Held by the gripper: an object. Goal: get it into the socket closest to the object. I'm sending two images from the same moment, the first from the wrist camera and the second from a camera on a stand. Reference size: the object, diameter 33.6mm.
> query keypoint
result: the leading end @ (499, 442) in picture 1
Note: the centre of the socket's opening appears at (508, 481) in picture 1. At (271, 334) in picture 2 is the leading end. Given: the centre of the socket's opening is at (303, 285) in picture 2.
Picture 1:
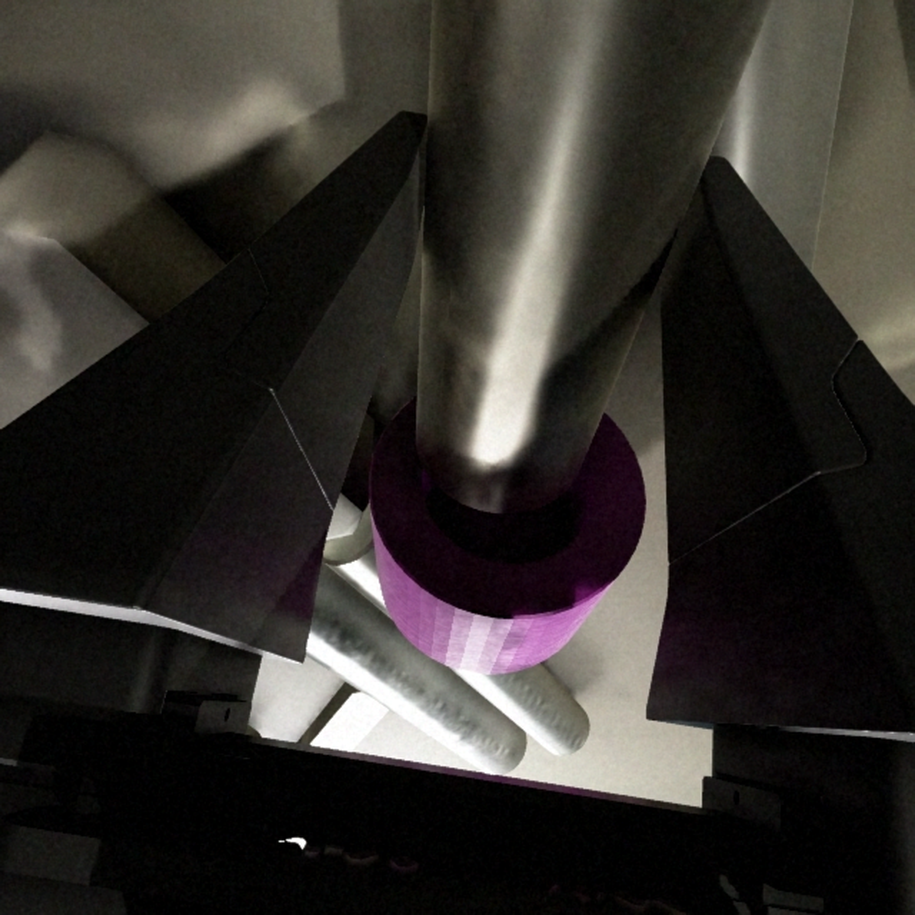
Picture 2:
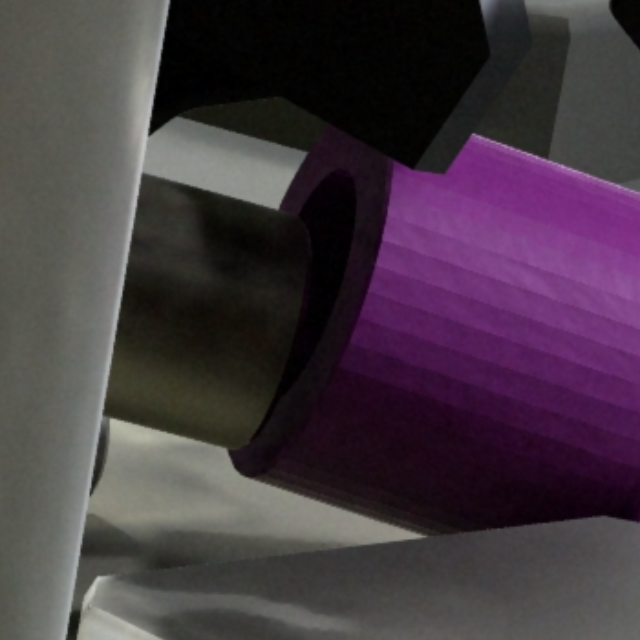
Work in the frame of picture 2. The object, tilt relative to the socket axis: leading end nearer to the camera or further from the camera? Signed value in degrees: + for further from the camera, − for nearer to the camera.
-1
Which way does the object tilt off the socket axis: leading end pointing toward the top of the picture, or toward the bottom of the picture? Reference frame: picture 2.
up
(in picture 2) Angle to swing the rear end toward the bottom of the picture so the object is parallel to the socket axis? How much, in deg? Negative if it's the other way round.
-4
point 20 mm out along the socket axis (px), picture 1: (522, 428)
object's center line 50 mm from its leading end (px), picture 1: (542, 244)
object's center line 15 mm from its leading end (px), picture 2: (169, 306)
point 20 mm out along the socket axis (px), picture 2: (171, 240)
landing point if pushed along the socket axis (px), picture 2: (286, 339)
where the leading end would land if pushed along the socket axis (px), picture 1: (498, 448)
